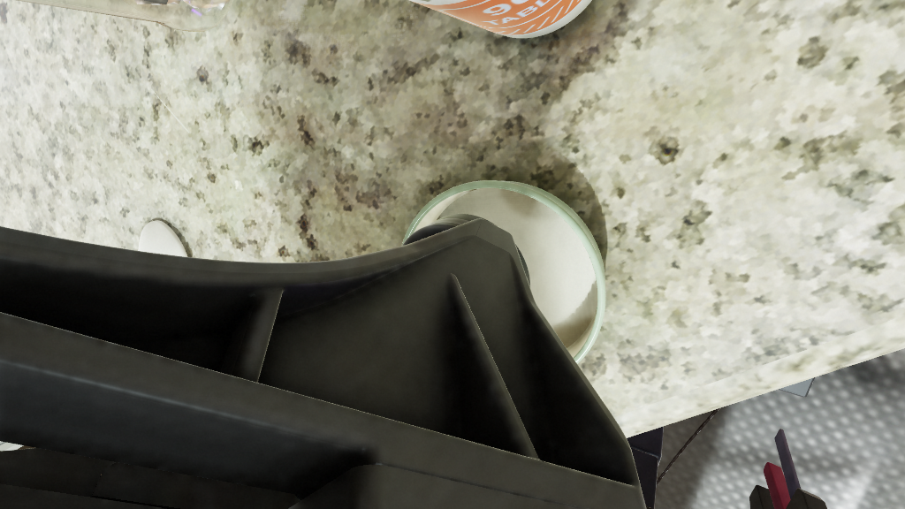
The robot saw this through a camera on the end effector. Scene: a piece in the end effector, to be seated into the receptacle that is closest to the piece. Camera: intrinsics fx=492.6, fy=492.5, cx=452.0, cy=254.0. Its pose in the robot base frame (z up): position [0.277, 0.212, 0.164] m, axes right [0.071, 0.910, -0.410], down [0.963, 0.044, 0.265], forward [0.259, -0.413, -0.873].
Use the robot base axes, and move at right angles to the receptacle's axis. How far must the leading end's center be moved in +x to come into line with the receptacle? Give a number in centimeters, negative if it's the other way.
0.93

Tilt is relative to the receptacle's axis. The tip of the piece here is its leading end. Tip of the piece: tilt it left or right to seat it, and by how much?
Left by 6.7°

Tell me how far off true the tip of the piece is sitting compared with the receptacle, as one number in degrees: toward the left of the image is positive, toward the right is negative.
-6.7°

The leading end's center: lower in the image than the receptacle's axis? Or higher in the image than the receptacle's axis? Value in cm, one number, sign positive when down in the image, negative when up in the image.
-0.91

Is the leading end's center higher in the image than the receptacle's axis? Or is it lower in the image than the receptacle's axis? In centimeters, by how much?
Higher, 0.91 cm

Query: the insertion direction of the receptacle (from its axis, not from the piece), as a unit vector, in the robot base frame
[0.00, 0.00, -1.00]

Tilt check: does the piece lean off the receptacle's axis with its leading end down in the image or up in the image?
Up

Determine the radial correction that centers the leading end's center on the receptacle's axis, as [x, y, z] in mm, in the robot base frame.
[9.3, 1.9, 0.0]

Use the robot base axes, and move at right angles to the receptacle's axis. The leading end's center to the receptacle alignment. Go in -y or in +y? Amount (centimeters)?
+y, 0.19 cm

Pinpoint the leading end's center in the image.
(471, 275)

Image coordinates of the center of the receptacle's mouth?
(491, 290)

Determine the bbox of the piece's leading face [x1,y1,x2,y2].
[418, 213, 531, 332]

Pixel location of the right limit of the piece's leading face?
(531, 287)

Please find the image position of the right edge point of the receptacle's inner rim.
(597, 306)

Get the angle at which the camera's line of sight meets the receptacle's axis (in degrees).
28.2°

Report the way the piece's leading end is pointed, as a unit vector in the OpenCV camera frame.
[0.51, -0.34, 0.79]

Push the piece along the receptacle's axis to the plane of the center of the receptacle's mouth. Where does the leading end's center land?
(485, 263)

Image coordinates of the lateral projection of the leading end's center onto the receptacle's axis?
(478, 303)
